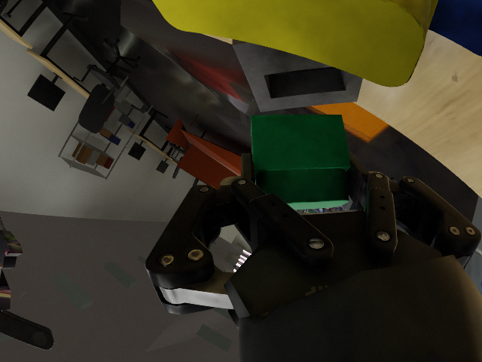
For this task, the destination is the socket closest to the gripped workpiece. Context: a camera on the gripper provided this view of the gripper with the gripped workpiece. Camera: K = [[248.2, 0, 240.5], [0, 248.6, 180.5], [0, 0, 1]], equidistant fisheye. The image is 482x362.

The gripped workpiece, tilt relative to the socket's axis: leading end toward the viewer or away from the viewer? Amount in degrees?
Away, 1 degree
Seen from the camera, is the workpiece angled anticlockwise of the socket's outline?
No
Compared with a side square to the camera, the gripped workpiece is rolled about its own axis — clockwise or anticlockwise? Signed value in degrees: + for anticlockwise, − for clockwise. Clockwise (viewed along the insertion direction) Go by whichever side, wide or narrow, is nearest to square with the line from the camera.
-12
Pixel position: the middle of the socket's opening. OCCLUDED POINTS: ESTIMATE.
(308, 82)
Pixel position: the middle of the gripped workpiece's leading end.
(294, 125)
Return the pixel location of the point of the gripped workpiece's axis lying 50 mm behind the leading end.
(302, 193)
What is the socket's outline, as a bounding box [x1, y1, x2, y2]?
[263, 65, 349, 98]
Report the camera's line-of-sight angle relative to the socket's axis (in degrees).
54 degrees
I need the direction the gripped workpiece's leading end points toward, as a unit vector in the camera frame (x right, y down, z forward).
[-0.03, -0.96, 0.27]
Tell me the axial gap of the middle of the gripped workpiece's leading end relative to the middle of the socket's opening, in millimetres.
37.3 mm
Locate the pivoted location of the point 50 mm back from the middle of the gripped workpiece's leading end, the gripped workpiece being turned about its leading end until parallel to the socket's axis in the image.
(301, 193)
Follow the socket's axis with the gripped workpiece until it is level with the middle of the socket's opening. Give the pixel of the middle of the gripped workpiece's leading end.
(288, 83)
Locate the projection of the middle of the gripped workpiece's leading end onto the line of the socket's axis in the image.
(315, 123)
